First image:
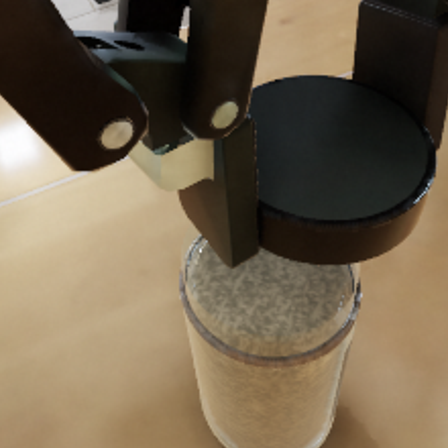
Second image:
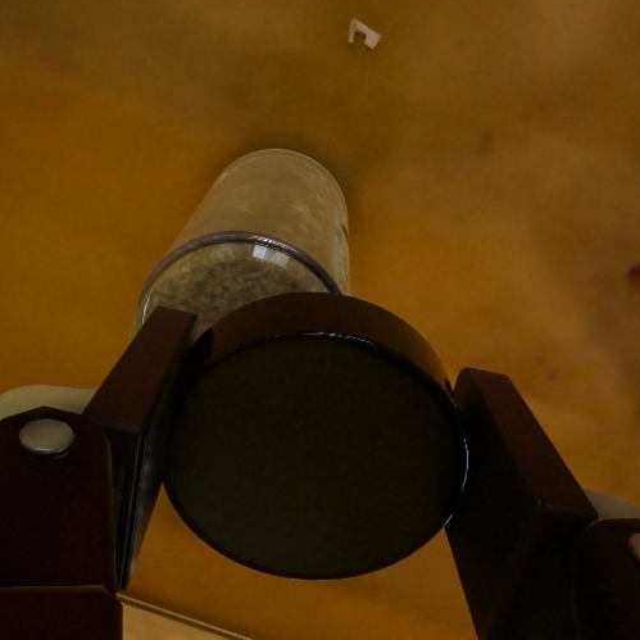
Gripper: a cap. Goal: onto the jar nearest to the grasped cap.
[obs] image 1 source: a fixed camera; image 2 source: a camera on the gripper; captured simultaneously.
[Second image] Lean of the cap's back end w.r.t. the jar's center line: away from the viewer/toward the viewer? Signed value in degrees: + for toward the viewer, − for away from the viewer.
0
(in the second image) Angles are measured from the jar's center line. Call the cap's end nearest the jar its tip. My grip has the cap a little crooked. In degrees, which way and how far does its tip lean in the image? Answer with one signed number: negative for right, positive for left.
3°
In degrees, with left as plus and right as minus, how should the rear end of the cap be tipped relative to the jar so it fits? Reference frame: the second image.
+3°
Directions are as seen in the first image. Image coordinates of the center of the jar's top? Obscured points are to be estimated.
(267, 254)
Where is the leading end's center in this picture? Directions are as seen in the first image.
(313, 180)
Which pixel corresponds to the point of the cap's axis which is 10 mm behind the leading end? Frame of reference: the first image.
(318, 149)
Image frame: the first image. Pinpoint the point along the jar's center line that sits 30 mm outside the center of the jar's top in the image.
(268, 170)
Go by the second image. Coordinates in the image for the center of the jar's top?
(233, 365)
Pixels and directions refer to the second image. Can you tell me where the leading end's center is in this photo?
(310, 416)
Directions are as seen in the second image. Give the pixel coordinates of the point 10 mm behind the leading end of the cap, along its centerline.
(310, 458)
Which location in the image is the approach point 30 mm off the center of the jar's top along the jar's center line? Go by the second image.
(199, 478)
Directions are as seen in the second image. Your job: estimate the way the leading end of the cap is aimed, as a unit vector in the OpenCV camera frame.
[0.06, -0.40, 0.91]
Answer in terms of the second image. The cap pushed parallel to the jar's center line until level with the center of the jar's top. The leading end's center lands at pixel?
(314, 370)
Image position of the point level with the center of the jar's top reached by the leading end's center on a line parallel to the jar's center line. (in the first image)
(310, 217)
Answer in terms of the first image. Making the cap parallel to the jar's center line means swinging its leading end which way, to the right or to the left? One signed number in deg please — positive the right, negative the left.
2
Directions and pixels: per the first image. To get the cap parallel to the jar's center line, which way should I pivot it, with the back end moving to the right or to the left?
Left
